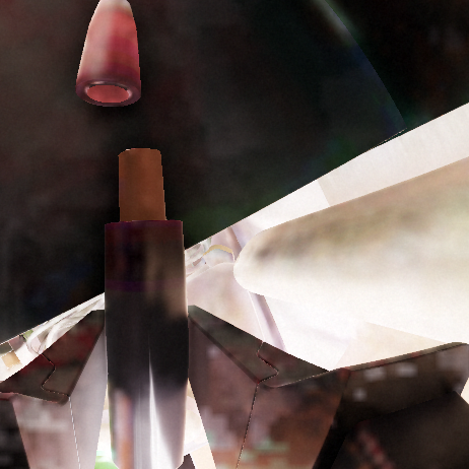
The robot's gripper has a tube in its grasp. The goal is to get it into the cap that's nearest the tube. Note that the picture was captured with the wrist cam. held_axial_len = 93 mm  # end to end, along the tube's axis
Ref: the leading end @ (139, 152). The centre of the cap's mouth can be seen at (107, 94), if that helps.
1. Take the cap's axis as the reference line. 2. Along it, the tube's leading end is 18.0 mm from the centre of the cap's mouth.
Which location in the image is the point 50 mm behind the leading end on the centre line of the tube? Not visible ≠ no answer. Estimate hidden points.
(147, 333)

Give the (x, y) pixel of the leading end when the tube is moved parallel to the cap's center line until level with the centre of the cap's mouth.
(142, 94)

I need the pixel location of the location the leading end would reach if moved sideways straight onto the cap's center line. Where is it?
(103, 151)

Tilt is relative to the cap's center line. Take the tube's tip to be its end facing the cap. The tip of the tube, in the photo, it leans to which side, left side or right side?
left

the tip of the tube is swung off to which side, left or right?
left

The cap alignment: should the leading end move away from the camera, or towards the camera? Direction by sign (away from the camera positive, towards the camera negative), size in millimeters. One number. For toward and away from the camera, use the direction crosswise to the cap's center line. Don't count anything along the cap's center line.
1

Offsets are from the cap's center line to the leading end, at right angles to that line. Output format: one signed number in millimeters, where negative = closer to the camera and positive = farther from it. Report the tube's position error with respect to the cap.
-1

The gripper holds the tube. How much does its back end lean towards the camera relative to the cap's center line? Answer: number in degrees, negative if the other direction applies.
-5

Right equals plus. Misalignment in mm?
10 mm

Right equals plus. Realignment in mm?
-10 mm
